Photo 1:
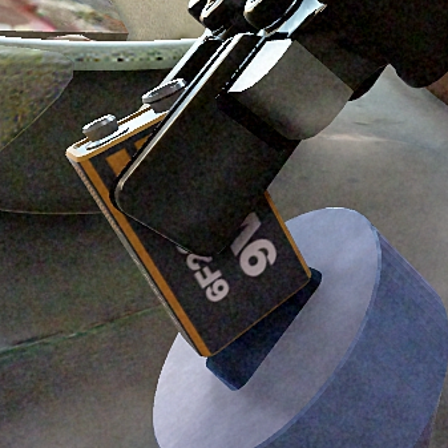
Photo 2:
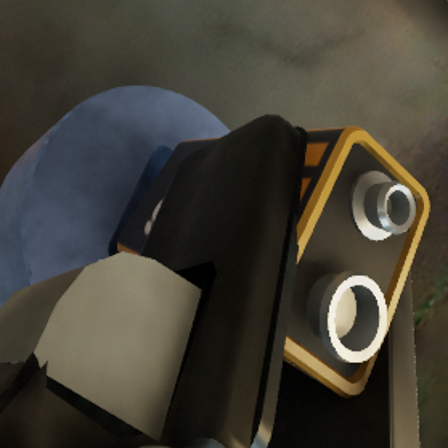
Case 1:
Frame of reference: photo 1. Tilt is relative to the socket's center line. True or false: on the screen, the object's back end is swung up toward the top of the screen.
True

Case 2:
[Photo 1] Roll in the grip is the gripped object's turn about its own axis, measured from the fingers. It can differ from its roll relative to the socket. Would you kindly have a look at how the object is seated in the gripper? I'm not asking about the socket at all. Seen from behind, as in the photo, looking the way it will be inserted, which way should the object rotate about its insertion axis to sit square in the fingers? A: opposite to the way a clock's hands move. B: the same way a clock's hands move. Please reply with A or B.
B

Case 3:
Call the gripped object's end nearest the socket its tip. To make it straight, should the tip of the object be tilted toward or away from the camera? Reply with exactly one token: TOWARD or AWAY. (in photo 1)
AWAY

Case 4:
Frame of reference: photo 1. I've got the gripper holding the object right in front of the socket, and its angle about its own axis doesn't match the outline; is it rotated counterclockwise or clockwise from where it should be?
It's rotated 2° clockwise from where it should be.
